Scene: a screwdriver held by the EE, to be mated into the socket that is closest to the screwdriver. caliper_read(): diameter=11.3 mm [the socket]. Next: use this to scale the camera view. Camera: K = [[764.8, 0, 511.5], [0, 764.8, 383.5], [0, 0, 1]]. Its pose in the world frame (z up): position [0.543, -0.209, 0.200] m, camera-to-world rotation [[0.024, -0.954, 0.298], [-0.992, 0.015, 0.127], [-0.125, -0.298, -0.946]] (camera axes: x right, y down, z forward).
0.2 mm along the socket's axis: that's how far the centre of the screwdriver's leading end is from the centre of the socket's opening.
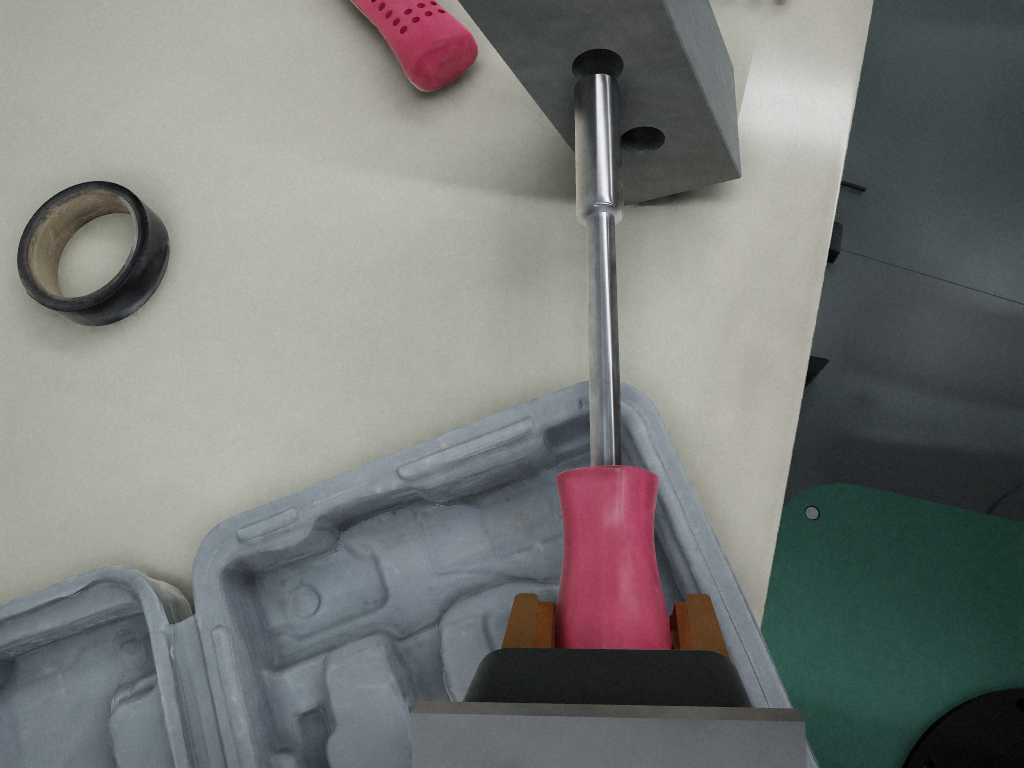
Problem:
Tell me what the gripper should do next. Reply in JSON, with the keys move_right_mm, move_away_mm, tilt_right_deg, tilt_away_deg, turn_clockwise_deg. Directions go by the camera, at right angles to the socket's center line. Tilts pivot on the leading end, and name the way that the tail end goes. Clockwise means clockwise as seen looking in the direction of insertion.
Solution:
{"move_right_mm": 0.3, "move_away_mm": -6.4, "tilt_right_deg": -1, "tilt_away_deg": 0, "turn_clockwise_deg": 0}
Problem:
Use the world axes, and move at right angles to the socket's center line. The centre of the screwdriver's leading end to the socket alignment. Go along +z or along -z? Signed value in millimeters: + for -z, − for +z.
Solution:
-6
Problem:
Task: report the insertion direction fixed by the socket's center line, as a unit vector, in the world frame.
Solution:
[1.00, 0.00, 0.00]
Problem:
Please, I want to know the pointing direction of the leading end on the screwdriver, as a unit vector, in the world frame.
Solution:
[1.00, 0.01, 0.00]
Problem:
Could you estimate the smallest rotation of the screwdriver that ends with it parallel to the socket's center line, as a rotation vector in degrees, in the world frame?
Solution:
[0, 0, -1]
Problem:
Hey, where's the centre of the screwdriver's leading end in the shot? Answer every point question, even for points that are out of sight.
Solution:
(596, 87)
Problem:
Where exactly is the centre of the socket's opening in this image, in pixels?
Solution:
(597, 67)
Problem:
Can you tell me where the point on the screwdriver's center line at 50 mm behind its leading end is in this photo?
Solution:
(602, 289)
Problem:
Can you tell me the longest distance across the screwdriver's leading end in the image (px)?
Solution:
45 px
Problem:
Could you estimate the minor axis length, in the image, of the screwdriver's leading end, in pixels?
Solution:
30 px
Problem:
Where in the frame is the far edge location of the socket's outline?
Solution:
(597, 84)
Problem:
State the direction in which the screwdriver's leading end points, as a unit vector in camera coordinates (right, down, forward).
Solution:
[0.01, -0.95, 0.30]
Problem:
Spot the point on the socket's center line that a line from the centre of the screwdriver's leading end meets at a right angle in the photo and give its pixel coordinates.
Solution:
(597, 68)
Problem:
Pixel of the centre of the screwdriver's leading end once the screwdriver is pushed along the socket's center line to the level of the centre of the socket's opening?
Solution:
(596, 86)
